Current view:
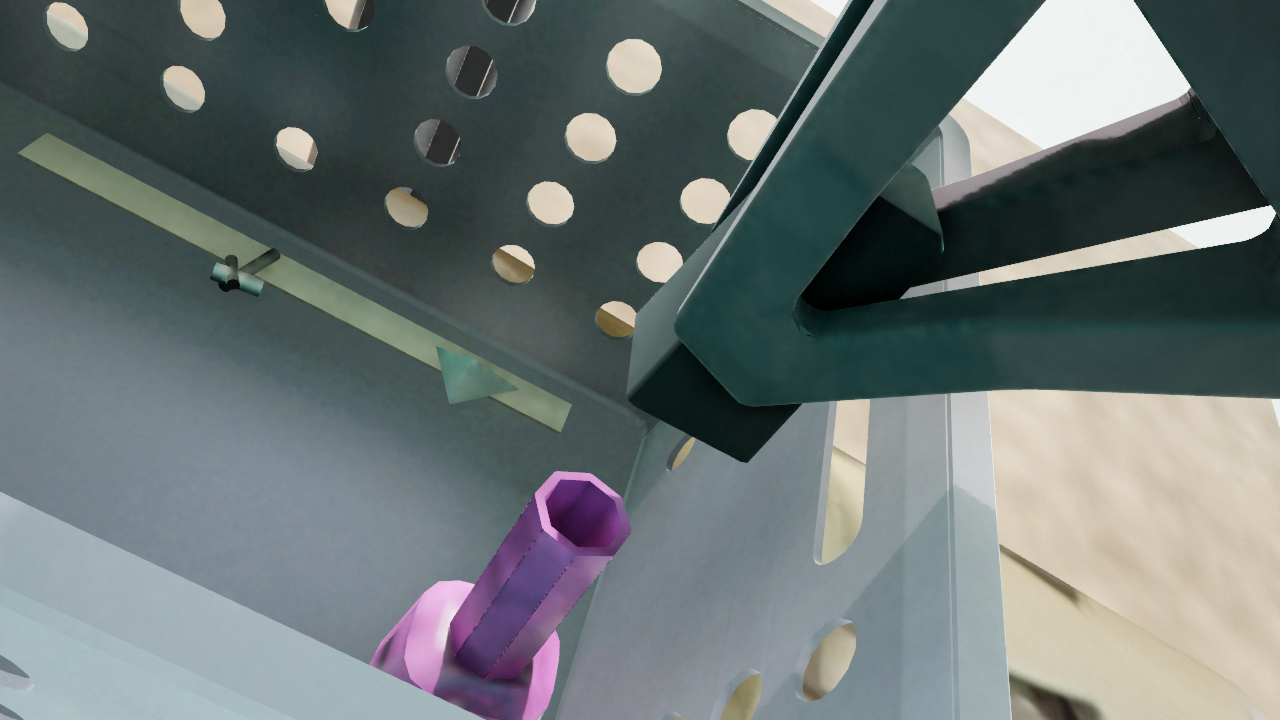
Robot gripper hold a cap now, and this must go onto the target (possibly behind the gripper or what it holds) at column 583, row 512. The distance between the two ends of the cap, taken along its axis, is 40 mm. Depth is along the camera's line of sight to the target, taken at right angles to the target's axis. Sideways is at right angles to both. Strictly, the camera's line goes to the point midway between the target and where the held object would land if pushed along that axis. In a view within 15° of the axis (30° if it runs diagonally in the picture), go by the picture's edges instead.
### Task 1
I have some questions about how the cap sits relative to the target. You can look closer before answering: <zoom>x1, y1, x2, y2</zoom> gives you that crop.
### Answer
<zoom>480, 270, 840, 630</zoom>
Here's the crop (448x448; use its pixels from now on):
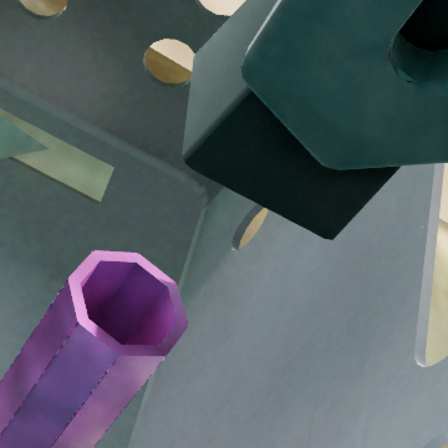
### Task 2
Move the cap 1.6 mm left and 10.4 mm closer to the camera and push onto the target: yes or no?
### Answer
No. Swing the cap's tail end 6° left and 4° closer to the camera, pivoting on its bottom. Then make that move, and push it straight on.
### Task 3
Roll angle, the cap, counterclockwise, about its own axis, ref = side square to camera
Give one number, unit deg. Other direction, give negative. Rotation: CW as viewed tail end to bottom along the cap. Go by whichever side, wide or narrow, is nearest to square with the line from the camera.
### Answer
25
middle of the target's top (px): (129, 302)
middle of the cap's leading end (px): (263, 143)
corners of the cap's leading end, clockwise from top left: (194, 47), (334, 125), (335, 244), (180, 163)
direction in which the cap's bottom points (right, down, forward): [-0.54, 0.62, 0.57]
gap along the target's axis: 22.0 mm
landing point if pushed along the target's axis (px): (178, 258)
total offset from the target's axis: 10.6 mm
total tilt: 7°
